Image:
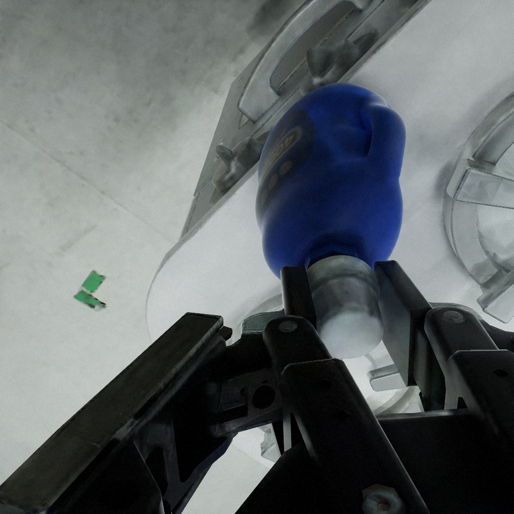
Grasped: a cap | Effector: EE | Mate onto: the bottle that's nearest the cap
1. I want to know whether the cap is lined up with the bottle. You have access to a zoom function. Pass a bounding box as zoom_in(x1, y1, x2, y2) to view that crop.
zoom_in(260, 230, 390, 360)
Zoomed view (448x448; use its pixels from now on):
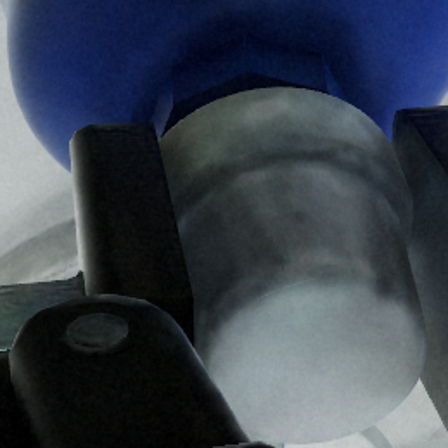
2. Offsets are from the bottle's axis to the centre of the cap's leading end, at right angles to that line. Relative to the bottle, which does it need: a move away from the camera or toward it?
toward
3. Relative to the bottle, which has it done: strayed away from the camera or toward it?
away
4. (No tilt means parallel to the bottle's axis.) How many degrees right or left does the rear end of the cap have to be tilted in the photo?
6.0° left.
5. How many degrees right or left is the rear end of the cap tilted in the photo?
6.0° right.
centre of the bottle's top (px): (254, 162)
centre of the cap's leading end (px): (265, 196)
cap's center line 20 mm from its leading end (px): (307, 335)
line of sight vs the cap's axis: 36.9°
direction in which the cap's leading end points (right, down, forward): [-0.05, -0.53, 0.85]
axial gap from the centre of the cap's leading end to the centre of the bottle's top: 3 mm
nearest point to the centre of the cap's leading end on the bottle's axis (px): (257, 183)
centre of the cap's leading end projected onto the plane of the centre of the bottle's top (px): (263, 175)
